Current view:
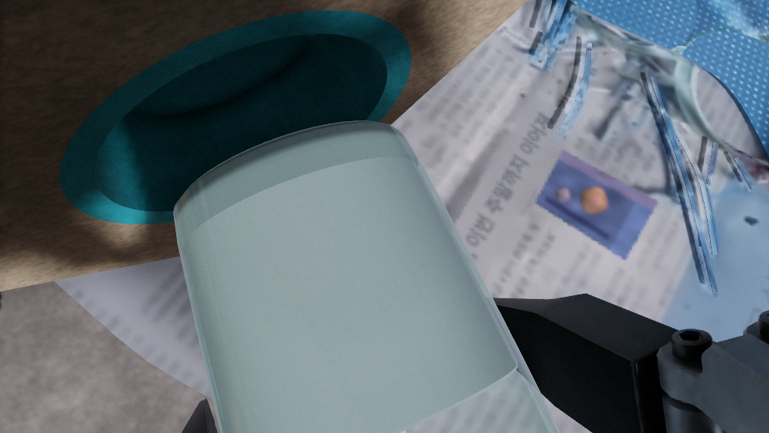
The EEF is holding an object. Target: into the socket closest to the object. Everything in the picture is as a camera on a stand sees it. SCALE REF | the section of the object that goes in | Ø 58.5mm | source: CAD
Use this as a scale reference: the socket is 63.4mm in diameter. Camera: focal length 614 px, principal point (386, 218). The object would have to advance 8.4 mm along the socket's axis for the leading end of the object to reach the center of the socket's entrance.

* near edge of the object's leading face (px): (273, 134)
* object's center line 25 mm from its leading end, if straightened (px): (340, 274)
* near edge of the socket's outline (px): (212, 59)
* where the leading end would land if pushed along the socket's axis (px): (276, 143)
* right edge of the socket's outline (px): (387, 74)
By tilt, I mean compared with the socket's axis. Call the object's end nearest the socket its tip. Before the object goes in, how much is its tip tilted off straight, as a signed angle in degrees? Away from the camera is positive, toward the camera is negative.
-3°
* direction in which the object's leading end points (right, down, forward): [-0.36, -0.91, 0.18]
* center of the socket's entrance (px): (252, 135)
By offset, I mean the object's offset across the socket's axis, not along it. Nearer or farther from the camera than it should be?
farther
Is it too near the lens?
No
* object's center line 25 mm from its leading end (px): (330, 279)
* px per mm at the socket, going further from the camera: 2.1
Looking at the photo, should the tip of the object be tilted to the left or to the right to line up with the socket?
To the left.
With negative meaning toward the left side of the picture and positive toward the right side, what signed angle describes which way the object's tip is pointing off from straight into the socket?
+5°
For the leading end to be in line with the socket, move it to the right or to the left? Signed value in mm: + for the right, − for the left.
-3.9
